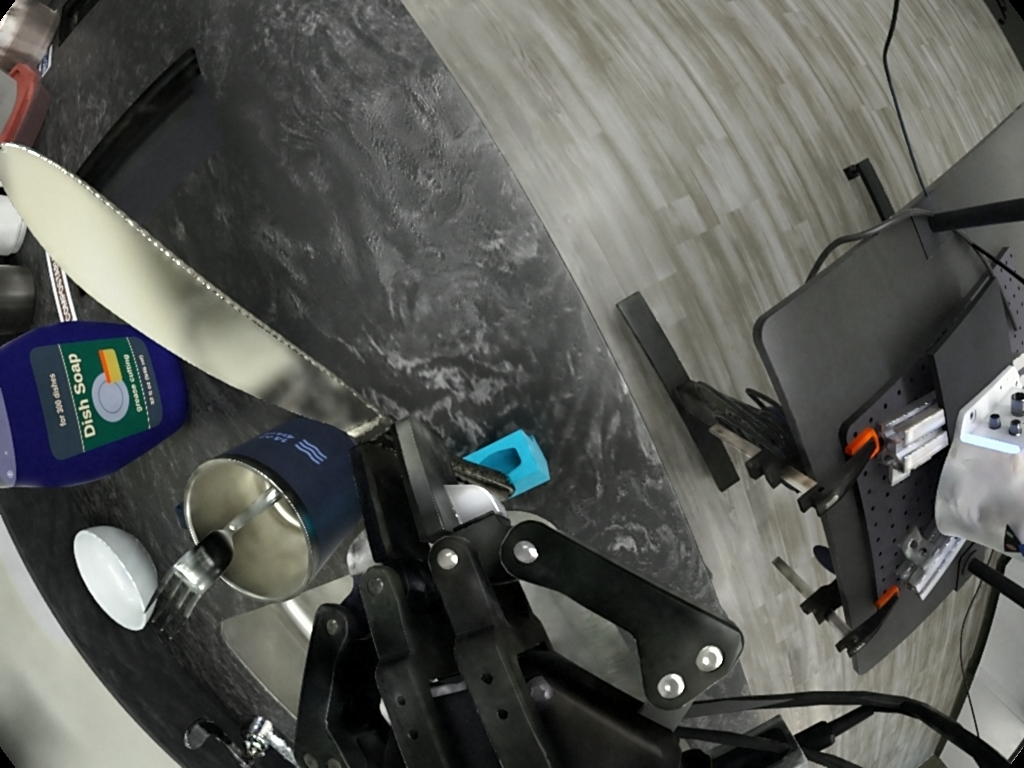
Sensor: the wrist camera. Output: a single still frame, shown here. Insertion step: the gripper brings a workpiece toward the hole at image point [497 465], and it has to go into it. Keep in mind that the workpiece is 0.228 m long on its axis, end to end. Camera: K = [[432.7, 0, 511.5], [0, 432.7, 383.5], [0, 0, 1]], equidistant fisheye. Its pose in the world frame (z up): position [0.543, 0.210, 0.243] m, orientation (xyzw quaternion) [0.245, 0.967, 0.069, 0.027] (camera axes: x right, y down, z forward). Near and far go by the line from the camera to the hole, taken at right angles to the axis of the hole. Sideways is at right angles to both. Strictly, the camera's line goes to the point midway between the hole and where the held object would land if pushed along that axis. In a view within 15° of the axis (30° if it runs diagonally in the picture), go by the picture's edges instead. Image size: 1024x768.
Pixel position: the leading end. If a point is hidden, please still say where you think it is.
[503, 494]
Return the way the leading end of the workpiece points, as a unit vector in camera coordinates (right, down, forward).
[0.33, 0.40, 0.86]
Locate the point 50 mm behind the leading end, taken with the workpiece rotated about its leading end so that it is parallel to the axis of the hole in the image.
[466, 477]
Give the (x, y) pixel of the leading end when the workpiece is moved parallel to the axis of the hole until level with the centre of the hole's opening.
[510, 497]
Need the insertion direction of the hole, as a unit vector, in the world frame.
[0.00, 0.57, -0.82]
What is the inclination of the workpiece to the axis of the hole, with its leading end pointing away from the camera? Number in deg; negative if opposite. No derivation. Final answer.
-3
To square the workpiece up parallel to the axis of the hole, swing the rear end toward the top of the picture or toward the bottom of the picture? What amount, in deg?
0 degrees
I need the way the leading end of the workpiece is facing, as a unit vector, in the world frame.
[-0.02, 0.61, -0.79]
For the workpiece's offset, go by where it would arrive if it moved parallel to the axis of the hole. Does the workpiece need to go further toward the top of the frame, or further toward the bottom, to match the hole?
Further toward the top
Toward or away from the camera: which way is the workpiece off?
Toward the camera
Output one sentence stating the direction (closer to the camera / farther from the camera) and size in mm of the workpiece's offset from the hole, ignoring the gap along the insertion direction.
The workpiece is 16.0 mm closer to the camera.
